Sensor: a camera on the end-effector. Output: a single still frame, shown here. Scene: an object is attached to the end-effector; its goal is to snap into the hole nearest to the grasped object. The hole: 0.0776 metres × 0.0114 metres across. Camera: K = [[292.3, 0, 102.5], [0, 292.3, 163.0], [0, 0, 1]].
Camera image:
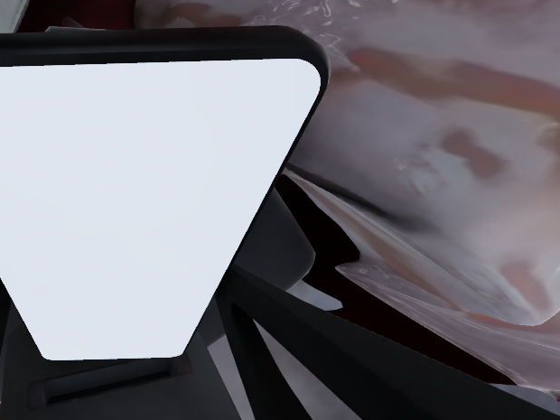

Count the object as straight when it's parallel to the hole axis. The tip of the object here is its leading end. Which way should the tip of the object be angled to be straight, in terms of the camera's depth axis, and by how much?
Toward the camera, 12°
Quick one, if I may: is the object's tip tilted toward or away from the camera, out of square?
Away
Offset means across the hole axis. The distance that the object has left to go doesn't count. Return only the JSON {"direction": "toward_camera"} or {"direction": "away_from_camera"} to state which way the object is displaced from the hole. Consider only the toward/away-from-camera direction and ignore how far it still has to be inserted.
{"direction": "away_from_camera"}
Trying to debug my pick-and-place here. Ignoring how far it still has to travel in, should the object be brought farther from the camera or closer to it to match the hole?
Closer
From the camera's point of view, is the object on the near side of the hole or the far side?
The far side.
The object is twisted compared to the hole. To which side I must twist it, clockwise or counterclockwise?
Counterclockwise
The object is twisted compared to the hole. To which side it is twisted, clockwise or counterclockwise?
Clockwise
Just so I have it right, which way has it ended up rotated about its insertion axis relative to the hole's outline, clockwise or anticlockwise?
Clockwise
